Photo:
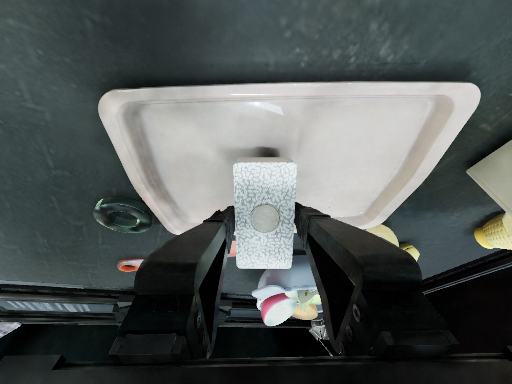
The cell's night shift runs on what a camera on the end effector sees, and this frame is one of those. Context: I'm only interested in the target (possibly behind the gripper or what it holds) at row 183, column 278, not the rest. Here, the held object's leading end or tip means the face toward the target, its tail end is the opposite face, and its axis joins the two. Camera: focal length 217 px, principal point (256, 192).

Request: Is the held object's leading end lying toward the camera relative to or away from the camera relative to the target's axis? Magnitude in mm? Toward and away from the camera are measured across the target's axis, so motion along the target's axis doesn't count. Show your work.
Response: Leading end at (263, 207), target at (278, 183)
Gap along the axis ≈ 23.7 mm
Pushed straight in, it lands at (261, 183)
Its miss has a component of 2.1 px toward the camera
Scale that way ≈ 0.87 px/mm
Offset = 2.1 / 0.87 = 2.4 mm
Final answer: toward, 2.4 mm
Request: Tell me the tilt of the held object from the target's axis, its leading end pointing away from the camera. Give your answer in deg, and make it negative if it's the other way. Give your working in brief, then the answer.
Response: If it were straight, the held object would be seen about 54° from end-on
It's seen about 21° from end-on
Its tail end leans 54 - 21 = 33° toward the camera, so its leading end points away from the camera
Final answer: +33
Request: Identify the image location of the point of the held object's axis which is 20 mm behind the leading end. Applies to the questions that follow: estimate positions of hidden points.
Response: (264, 218)
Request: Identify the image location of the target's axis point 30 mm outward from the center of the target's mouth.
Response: (283, 214)
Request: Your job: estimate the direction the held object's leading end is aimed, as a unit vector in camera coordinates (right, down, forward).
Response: [0.01, -0.28, 0.96]
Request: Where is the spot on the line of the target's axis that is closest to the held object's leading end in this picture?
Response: (282, 207)
